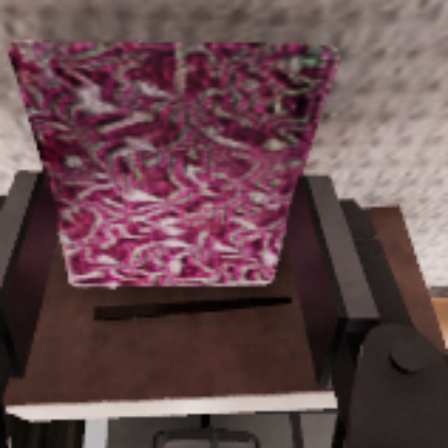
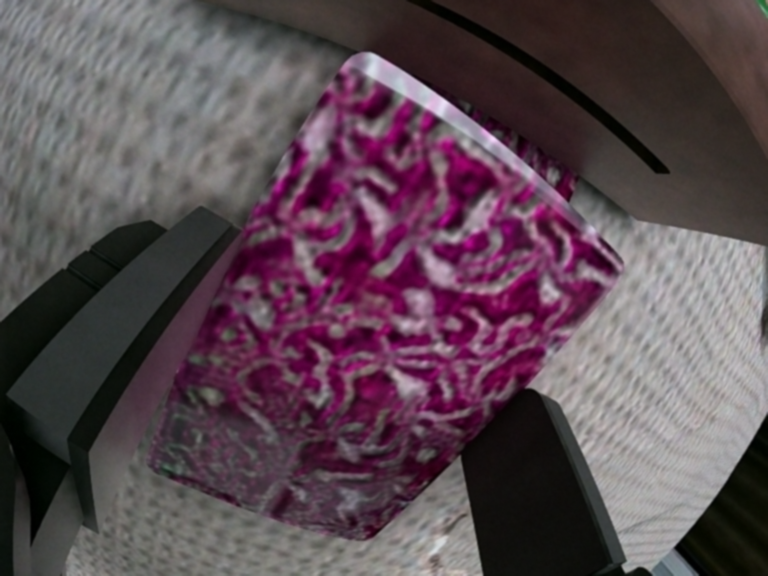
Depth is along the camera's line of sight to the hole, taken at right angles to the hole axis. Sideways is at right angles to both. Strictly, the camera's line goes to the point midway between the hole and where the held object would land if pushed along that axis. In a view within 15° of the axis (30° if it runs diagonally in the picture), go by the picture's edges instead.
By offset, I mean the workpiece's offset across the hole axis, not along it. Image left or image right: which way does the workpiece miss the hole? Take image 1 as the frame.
Image left
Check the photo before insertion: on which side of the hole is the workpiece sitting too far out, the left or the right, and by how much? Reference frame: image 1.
The left, 2 mm
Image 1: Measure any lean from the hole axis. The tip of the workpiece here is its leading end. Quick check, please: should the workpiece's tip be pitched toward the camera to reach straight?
No
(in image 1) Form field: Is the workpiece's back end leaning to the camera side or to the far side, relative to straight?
The back end leans 3° to the far side.
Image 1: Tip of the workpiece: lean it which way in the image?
Right
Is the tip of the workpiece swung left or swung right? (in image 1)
It's swung left.
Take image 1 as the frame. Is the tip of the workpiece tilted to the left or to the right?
The tip is tilted to the left.
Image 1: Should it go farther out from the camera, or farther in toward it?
Farther in toward the camera, 4 mm.
